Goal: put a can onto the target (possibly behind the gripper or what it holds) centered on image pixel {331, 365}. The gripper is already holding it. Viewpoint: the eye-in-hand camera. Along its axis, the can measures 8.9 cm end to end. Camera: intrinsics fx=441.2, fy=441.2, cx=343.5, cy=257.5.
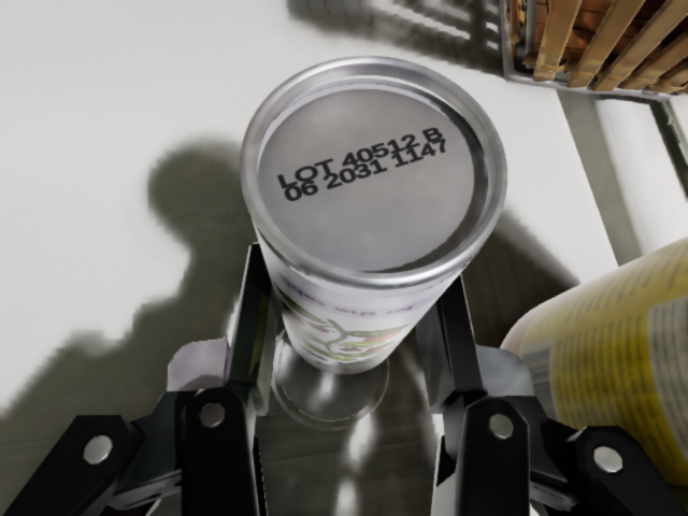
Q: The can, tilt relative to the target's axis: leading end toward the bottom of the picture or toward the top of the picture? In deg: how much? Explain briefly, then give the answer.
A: Leading end at (344, 313)
50 mm back along its center line: (355, 258)
If it were straight, that would be at (379, 262)
The difference has a component of 3.3 px toward the top of the picture
At about 3.99 px/mm, that's 3.3 / 3.99 = 0.8 mm
Its tail end leans asin(0.8 / 50) = 1° that way, so its leading end points toward the bottom of the picture
Answer: 1° down

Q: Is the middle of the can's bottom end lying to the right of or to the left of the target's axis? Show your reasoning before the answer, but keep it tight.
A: Leading end at (344, 313), target at (331, 365)
Gap along the axis ≈ 2.6 mm
Pushed straight on, it lands at (343, 315)
Its miss has a component of 11.6 px to the right
Scale that way ≈ 2.94 px/mm
Offset = 11.6 / 2.94 = 3.9 mm
Answer: right

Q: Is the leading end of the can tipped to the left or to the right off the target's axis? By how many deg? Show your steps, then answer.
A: Leading end at (344, 313)
50 mm back along its center line: (355, 258)
If it were straight, that would be at (379, 262)
The difference has a component of 22.9 px to the left
At about 4.18 px/mm, that's 22.9 / 4.18 = 5.5 mm
Its tail end leans asin(5.5 / 50) = 6° that way, so its leading end points to the right
Answer: 6° right

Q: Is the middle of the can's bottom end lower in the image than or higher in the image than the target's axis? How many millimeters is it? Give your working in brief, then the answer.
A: Leading end at (344, 313), target at (331, 365)
Gap along the axis ≈ 2.6 mm
Pushed straight on, it lands at (343, 315)
Its miss has a component of 51.0 px toward the top of the picture
Scale that way ≈ 2.97 px/mm
Offset = 51.0 / 2.97 = 17.2 mm
Answer: 17.2 mm higher
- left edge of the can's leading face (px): (284, 312)
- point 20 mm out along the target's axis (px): (340, 357)
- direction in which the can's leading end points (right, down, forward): [-0.05, 0.37, 0.93]
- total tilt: 6°
